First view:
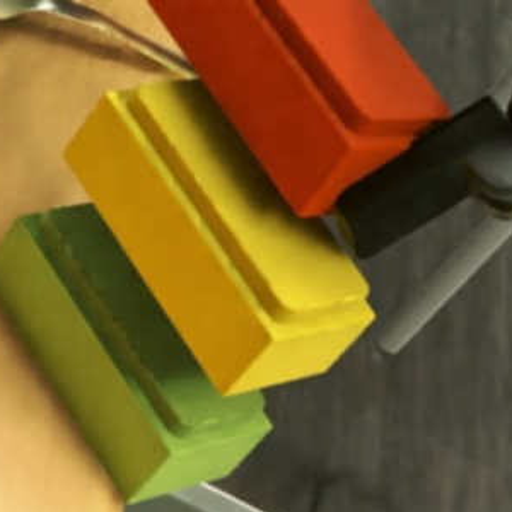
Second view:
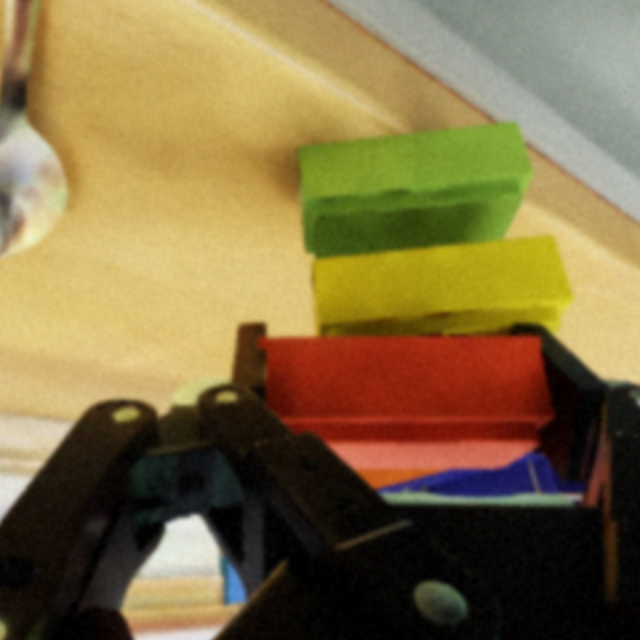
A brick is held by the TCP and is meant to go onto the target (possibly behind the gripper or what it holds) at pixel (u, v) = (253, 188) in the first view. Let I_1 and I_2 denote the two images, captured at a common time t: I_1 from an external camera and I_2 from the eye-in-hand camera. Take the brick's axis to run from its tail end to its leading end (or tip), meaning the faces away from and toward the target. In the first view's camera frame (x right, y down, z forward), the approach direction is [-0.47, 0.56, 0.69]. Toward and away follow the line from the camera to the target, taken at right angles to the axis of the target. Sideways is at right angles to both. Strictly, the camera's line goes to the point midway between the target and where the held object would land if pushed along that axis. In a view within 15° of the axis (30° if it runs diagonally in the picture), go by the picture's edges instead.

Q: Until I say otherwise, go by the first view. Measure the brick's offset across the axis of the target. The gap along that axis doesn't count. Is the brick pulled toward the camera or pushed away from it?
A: pushed

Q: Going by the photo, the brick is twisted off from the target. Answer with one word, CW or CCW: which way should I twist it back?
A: CCW

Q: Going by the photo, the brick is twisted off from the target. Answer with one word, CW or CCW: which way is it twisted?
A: CW

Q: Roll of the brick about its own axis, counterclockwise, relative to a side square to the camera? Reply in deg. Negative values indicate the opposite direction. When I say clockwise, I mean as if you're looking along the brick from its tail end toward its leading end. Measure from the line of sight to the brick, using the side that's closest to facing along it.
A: -35

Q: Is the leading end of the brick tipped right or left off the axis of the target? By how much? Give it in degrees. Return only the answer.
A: 3° right

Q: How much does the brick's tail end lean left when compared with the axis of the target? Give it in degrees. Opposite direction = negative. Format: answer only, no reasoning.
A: +3

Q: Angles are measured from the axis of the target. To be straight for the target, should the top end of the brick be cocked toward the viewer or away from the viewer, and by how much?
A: Toward the viewer, 2°

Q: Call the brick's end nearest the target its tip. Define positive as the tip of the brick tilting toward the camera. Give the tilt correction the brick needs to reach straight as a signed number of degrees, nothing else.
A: -2
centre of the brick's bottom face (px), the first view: [271, 101]
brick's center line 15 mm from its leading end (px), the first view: [309, 46]
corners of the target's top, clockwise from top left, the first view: [130, 82], [221, 74], [376, 294], [288, 312]
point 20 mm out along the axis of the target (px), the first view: [309, 120]
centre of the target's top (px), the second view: [438, 352]
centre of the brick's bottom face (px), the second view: [386, 360]
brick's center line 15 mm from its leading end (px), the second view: [392, 419]
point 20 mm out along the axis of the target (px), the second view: [454, 424]
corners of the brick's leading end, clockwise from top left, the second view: [258, 336], [540, 334], [493, 381], [257, 382]
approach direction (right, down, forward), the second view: [-0.06, -0.90, 0.44]
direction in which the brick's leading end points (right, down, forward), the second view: [0.00, -0.89, 0.45]
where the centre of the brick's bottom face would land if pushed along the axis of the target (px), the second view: [382, 338]
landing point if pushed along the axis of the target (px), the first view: [255, 120]

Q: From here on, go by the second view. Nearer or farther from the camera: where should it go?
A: farther
